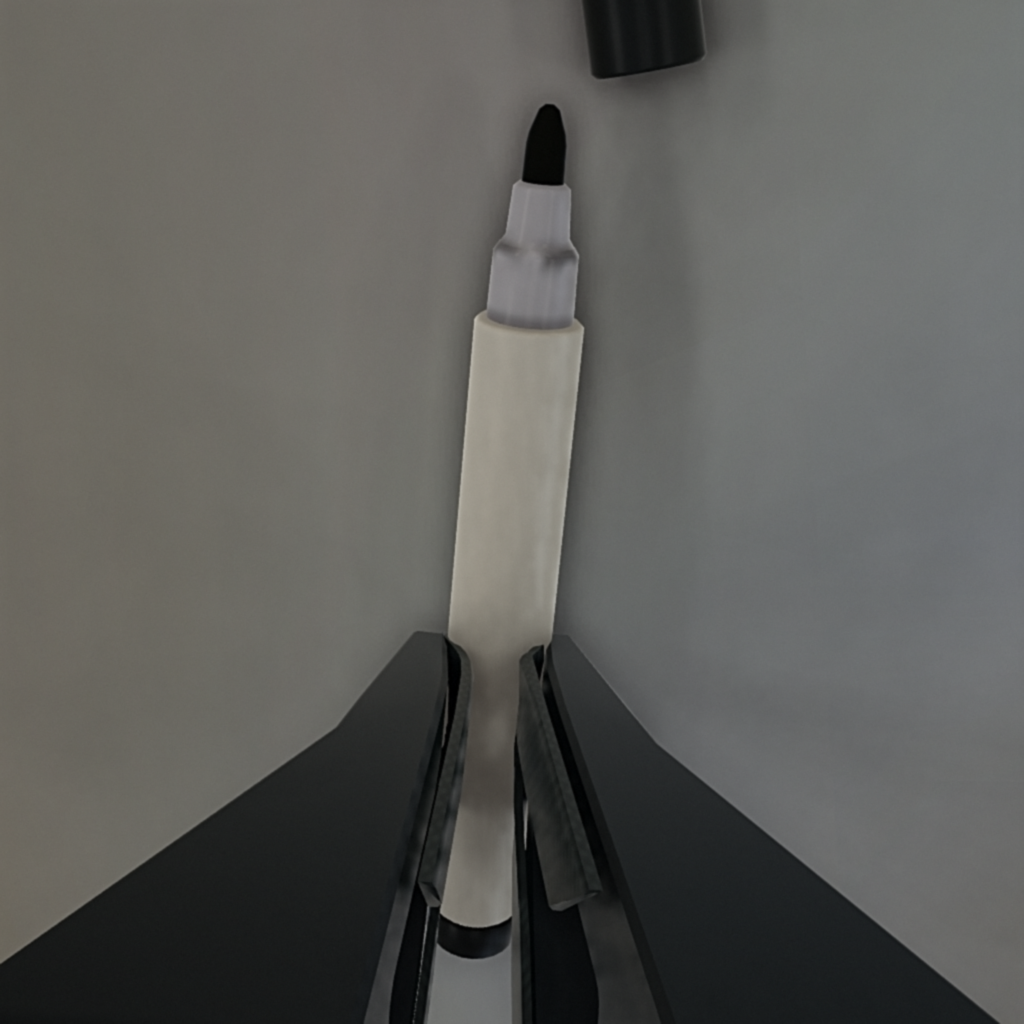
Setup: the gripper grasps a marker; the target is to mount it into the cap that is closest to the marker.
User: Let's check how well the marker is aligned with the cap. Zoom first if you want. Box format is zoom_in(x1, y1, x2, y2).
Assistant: zoom_in(270, 0, 700, 430)
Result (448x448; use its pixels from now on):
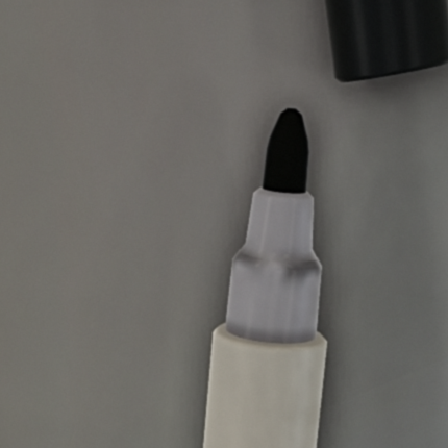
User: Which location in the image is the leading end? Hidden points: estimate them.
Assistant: [291, 108]
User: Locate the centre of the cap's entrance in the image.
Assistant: [394, 71]
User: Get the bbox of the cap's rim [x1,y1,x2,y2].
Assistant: [344, 62, 445, 81]
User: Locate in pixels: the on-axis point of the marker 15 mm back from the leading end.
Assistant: [275, 278]
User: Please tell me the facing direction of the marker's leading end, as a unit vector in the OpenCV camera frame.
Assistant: [0.09, -0.92, -0.38]
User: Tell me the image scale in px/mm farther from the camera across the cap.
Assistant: 0.6
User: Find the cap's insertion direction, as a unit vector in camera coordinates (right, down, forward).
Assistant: [-0.17, -0.92, -0.36]
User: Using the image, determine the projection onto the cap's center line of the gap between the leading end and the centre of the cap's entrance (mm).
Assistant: 1.3
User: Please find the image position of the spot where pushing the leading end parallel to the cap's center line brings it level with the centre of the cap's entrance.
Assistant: [289, 92]
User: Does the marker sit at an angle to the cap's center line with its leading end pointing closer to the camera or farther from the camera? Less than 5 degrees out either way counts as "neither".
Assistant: neither
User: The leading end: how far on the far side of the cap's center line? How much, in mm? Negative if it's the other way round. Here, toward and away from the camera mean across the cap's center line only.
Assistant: -3.0
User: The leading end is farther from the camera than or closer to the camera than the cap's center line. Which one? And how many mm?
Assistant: 3.0 mm closer
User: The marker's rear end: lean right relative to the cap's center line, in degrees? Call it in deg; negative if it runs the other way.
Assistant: -15
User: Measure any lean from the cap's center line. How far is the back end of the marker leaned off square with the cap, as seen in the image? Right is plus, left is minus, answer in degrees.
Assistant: -15°
